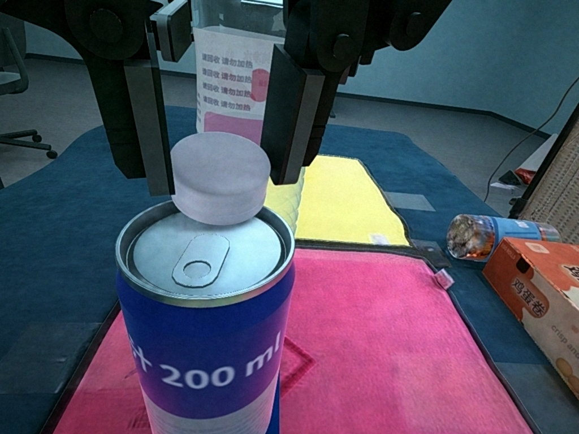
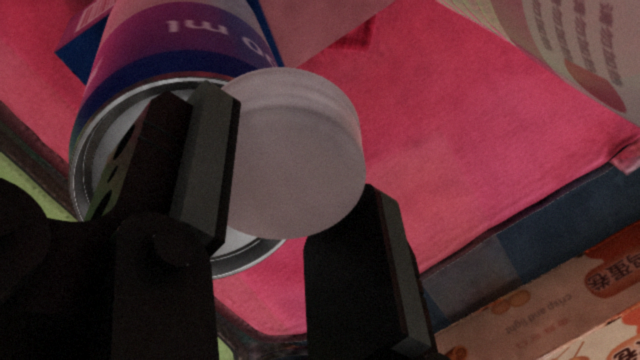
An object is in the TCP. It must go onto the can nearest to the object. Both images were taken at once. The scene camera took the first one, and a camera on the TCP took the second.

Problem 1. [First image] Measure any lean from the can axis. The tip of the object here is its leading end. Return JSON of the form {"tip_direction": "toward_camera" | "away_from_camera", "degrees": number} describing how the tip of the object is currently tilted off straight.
{"tip_direction": "away_from_camera", "degrees": 14}

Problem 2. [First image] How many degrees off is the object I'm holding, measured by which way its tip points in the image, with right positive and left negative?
-2°

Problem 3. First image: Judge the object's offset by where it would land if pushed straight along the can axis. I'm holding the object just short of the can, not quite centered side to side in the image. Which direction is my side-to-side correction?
Leftward.

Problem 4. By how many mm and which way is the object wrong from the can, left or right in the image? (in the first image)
2.9 mm right

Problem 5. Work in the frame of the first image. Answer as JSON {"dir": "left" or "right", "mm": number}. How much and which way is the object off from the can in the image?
{"dir": "right", "mm": 2.9}

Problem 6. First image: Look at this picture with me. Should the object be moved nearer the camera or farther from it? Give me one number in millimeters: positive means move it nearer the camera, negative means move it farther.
+22.0 mm
